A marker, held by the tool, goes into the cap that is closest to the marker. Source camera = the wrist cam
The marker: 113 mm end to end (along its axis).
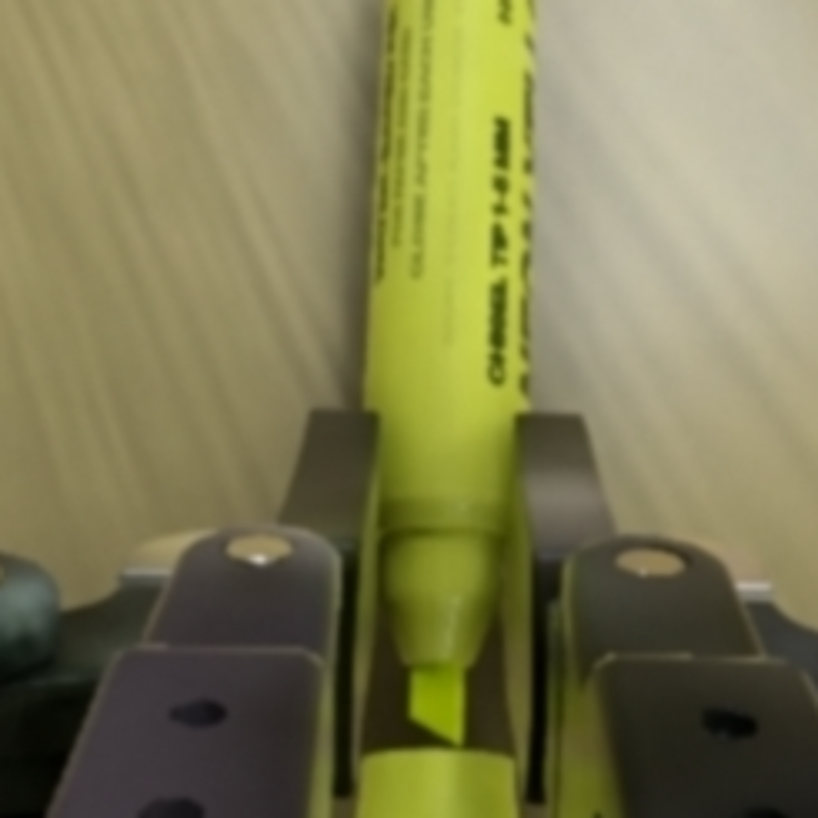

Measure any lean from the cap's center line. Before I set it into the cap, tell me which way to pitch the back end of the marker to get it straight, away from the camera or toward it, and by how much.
Away from the camera by 7°

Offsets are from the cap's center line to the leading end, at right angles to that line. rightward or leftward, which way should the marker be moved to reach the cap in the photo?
leftward

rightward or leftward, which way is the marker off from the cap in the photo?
rightward

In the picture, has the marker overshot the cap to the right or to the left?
It has overshot to the right.

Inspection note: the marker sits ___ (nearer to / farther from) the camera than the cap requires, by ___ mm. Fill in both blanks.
Nearer to, 4 mm

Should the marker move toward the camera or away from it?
away
